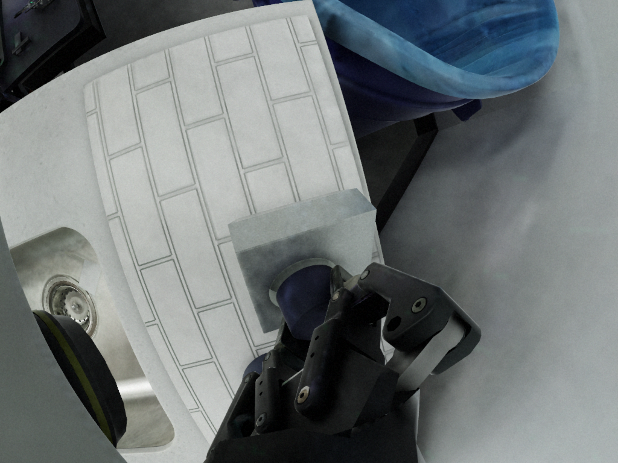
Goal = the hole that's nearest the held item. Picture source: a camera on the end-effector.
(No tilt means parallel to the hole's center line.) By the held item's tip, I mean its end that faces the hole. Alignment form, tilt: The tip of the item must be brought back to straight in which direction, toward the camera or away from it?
The tip must be brought back 3° away from the camera.
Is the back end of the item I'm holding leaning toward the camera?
No.
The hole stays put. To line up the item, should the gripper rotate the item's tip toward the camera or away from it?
Rotate the tip 3° away from the camera.
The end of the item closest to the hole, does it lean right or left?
It leans left.
